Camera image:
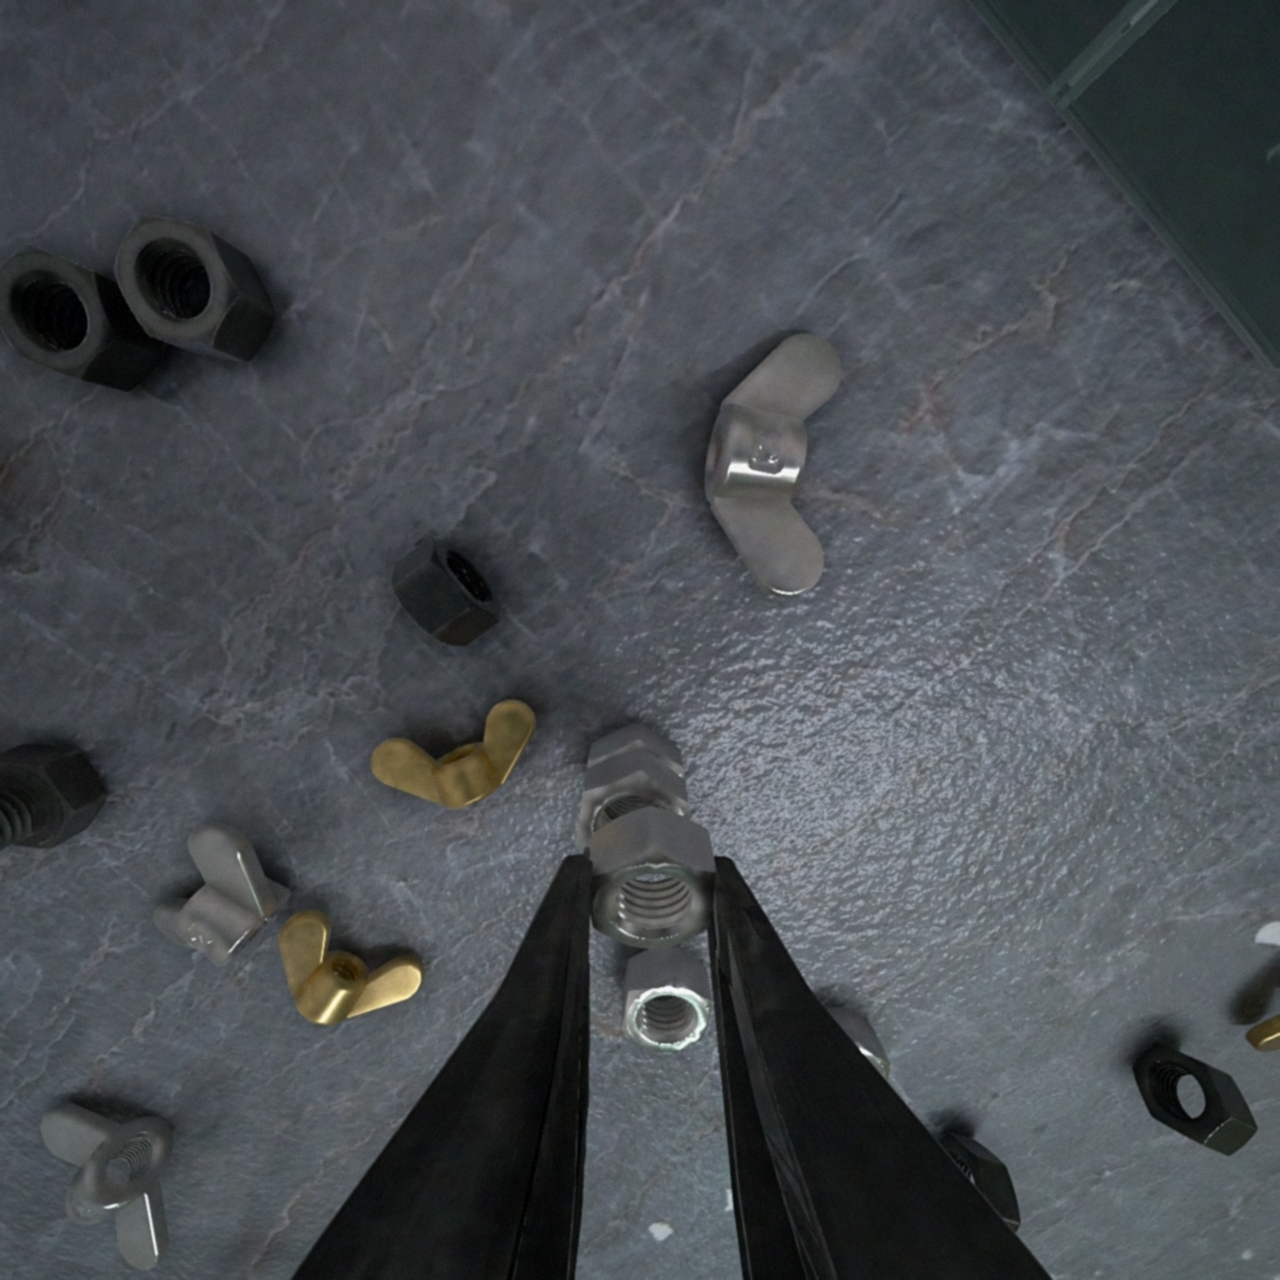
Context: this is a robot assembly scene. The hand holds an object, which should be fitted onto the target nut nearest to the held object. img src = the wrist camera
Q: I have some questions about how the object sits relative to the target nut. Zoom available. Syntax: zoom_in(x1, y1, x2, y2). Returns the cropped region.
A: zoom_in(490, 660, 770, 940)
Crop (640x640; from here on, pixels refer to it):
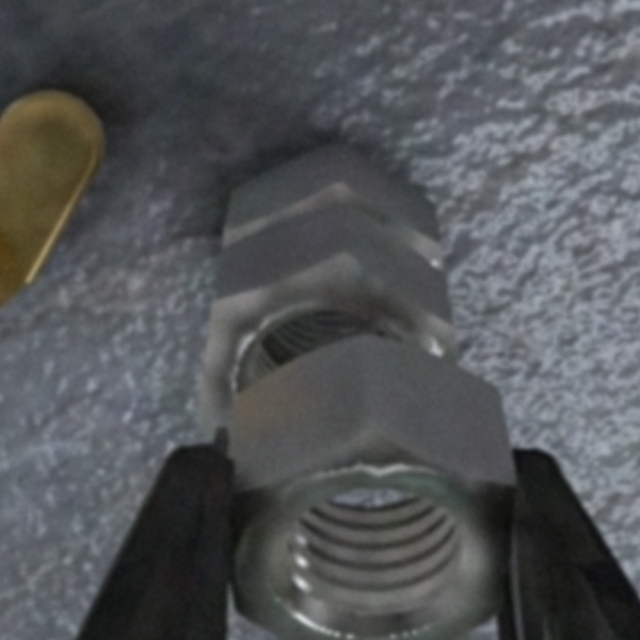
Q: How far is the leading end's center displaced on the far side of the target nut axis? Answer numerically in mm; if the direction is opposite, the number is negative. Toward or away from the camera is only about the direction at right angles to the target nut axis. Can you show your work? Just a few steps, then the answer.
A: Leading end at (368, 438), target nut at (324, 386)
Gap along the axis ≈ 5.4 mm
Pushed straight on, it lands at (366, 401)
Its miss has a component of 17.1 px away from the camera
Scale that way ≈ 9.26 px/mm
Offset = 17.1 / 9.26 = 1.8 mm
Final answer: 1.8
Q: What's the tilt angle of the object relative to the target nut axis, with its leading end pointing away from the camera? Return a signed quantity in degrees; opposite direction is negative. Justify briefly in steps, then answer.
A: If it were straight, the object would be seen about 37° from end-on
It's seen about 47° from end-on
Its back end leans 47 - 37 = 10° away from the camera, so its leading end points towards the camera
Final answer: -10
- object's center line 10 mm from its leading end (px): (371, 534)
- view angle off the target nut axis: 34°
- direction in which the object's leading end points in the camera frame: [-0.01, -0.41, 0.91]
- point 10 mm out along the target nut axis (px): (324, 455)
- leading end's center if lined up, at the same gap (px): (324, 421)
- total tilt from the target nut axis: 10°
